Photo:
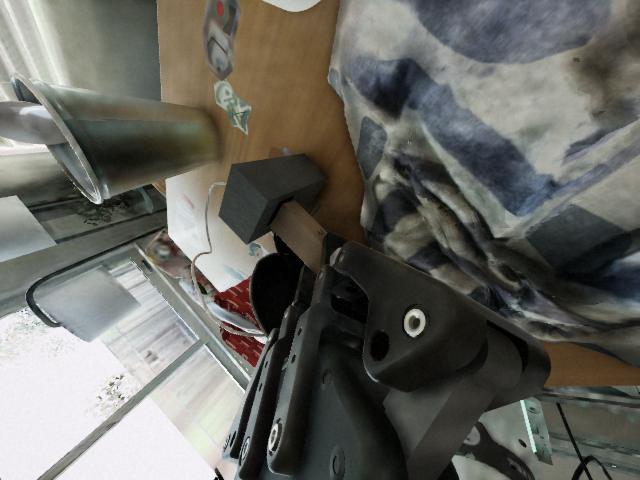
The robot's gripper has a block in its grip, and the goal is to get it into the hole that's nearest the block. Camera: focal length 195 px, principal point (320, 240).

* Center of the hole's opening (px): (280, 211)
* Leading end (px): (282, 213)
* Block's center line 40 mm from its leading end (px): (318, 250)
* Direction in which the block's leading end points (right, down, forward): [-0.70, -0.71, 0.11]
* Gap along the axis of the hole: 2.5 mm
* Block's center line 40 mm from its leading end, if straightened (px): (319, 250)
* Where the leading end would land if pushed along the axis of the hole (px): (279, 211)
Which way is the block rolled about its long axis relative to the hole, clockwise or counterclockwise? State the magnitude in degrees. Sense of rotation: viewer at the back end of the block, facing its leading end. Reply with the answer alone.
Clockwise, 5°
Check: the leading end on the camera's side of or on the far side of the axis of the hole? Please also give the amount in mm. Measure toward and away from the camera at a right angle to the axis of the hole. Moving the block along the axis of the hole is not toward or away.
Unclear from this view: probably between 3.0 mm to the camera's side and 8.0 mm to the far side. I'd look again from closer, or from another side.
